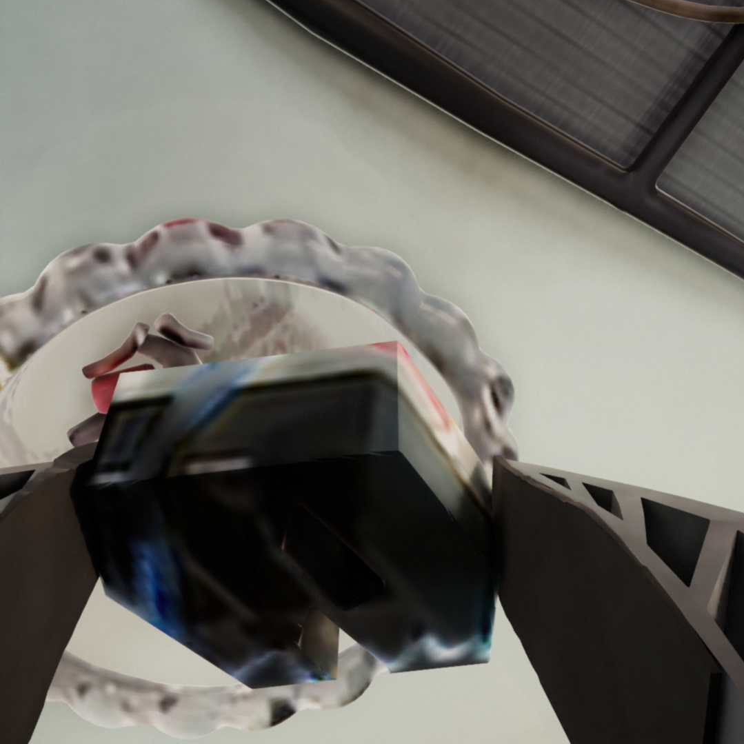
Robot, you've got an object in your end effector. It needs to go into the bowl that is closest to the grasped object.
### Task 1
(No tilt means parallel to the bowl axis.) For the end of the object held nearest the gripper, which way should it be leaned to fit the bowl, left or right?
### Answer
right
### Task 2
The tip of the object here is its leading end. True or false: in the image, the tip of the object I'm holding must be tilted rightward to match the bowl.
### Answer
False
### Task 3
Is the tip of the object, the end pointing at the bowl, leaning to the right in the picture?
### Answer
Yes
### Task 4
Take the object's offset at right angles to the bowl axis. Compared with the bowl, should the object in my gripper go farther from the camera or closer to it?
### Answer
It should go farther from the camera.
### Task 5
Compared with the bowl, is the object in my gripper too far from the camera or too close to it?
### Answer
It's too close to the camera.
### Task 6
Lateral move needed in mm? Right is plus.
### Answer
-12 mm
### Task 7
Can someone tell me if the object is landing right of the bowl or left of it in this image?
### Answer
It's landing right of it.
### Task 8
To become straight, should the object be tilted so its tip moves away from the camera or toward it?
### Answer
It should be tilted so its tip moves away from the camera.
